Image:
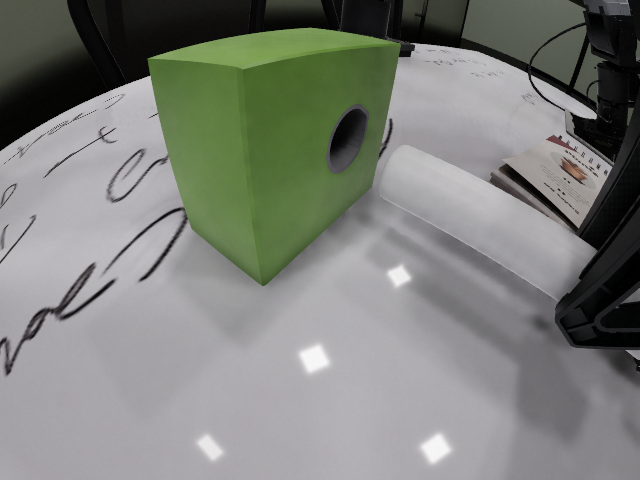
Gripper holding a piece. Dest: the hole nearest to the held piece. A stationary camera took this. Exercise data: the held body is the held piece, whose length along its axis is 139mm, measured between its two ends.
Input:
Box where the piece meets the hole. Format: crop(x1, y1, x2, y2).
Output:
crop(320, 50, 620, 350)
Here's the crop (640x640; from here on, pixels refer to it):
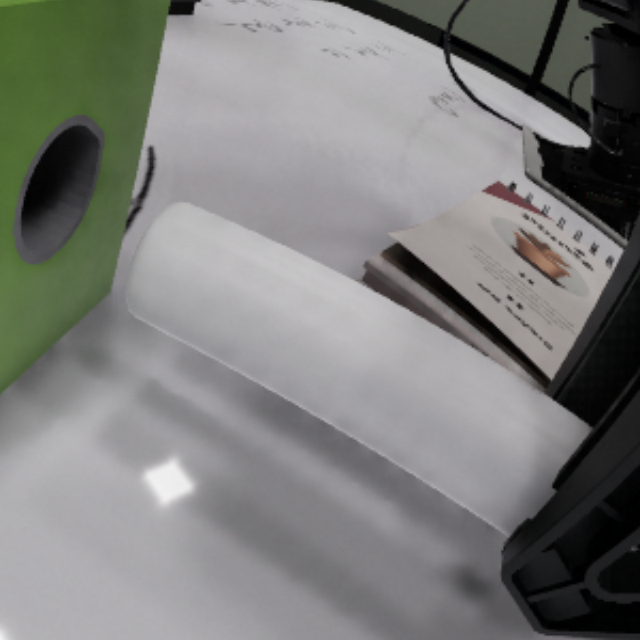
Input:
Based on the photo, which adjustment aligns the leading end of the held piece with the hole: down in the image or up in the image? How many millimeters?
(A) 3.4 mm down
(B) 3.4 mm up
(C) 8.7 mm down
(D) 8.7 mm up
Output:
B
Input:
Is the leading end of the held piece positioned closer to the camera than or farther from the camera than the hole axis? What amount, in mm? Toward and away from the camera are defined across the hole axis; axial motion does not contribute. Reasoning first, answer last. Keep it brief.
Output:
Leading end at (153, 256), hole at (63, 189)
Gap along the axis ≈ 11.5 mm
Pushed straight in, it lands at (80, 223)
Its miss has a component of 29.6 px farther from the camera
Scale that way ≈ 3.04 px/mm
Offset = 29.6 / 3.04 = 9.7 mm
=> 9.7 mm farther
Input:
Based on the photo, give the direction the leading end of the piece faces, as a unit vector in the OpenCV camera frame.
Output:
[-0.76, -0.48, 0.43]
